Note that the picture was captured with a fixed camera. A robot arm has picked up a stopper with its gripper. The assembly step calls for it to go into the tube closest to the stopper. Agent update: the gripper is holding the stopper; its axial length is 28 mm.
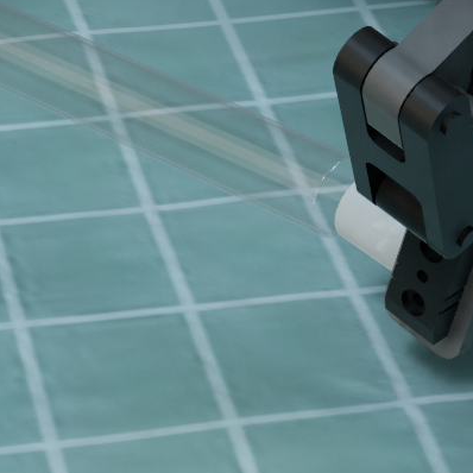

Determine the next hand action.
Swing the stopper's rear end 5.6° up in the image and 5.2° toward the camera, pivoting on its leading end. Shift the stopper 3 mm toward the camera. Then guide it straight in.
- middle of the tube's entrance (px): (342, 197)
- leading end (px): (355, 204)
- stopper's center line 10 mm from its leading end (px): (389, 223)
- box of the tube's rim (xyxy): [316, 160, 368, 234]
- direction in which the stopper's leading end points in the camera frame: [-0.73, -0.46, 0.50]
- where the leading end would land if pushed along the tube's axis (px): (348, 200)
